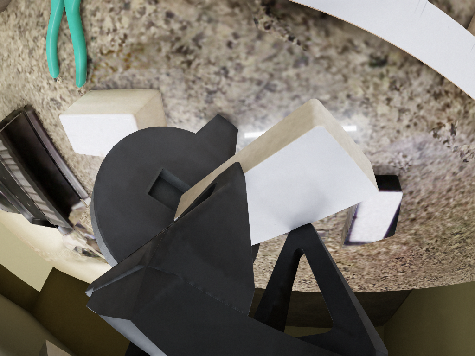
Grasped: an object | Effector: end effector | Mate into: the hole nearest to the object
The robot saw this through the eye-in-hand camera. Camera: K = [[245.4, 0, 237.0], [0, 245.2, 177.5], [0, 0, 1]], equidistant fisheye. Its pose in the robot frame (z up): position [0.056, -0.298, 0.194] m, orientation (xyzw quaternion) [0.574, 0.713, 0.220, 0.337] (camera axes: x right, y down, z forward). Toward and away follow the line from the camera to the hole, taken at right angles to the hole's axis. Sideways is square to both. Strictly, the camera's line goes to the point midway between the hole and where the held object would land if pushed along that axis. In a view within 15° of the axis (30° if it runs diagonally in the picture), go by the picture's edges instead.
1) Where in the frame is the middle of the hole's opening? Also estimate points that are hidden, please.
[189, 203]

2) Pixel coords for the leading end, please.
[208, 225]

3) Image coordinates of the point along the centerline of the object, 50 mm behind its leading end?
[263, 196]

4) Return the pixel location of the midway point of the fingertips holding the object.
[268, 201]

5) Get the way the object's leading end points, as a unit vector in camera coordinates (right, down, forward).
[-0.65, 0.42, 0.63]

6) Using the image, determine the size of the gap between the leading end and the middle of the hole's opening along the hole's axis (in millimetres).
5.8 mm

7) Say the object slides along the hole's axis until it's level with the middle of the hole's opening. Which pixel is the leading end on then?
[204, 227]

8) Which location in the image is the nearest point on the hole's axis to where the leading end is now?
[193, 199]

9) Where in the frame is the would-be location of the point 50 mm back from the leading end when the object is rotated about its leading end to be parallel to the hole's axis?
[258, 194]

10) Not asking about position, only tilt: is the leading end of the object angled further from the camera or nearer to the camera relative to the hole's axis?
nearer

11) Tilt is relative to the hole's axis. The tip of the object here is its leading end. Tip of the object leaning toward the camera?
Yes

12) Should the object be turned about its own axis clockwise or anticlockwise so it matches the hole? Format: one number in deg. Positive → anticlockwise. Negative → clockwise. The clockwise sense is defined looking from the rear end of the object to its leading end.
-7

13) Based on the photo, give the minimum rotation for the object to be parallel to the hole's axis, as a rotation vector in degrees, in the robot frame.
[1, 1, 4]

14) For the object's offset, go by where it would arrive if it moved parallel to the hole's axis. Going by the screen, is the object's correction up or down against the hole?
The correction is up on the screen.

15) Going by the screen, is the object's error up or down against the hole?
The error is down on the screen.

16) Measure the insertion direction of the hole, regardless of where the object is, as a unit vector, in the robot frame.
[0.86, -0.52, 0.00]

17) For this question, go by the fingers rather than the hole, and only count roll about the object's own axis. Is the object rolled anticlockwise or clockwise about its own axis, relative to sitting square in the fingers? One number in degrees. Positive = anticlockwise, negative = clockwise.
11
